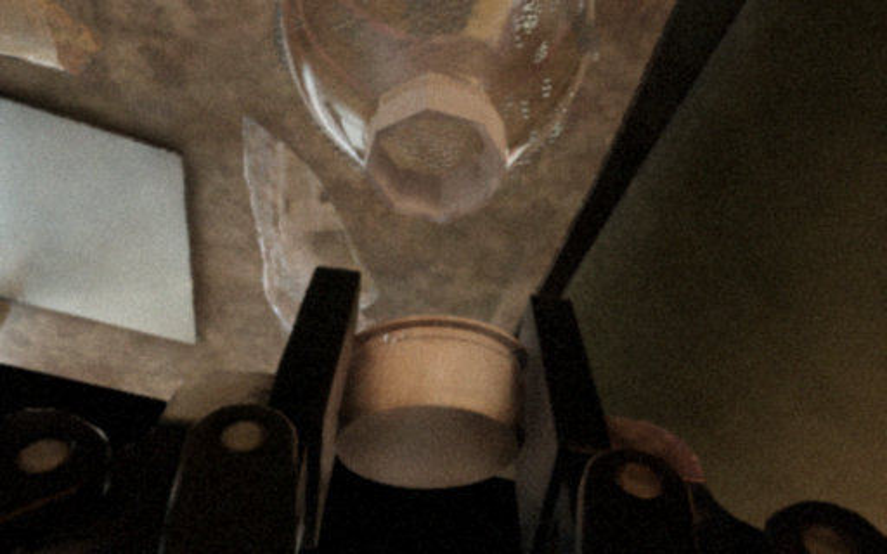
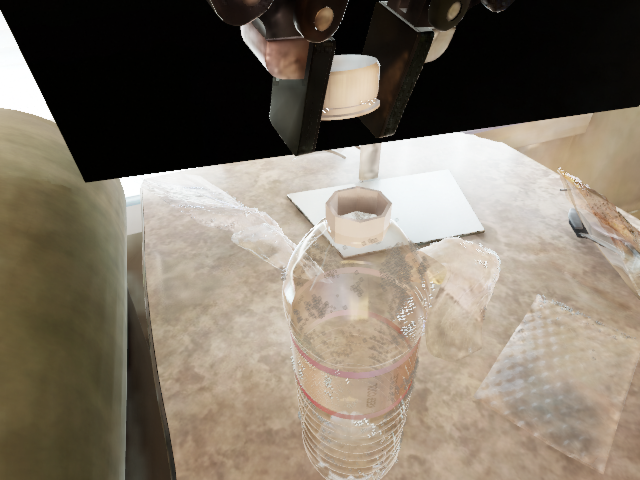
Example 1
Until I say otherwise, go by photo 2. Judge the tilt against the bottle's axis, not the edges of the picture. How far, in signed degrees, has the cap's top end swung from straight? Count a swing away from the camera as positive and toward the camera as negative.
+4°
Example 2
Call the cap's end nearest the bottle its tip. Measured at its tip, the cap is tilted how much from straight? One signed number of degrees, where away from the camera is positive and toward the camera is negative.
-4°
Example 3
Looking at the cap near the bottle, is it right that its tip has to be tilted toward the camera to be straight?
No
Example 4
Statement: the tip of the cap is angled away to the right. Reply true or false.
true
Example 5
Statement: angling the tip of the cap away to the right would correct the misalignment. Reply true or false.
false
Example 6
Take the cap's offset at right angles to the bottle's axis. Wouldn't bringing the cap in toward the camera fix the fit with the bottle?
Yes
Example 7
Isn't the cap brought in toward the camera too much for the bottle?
No
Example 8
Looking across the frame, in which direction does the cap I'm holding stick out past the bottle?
To the left.
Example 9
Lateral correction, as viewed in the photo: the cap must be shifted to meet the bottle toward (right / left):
Right
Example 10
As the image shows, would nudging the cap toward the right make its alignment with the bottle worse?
No
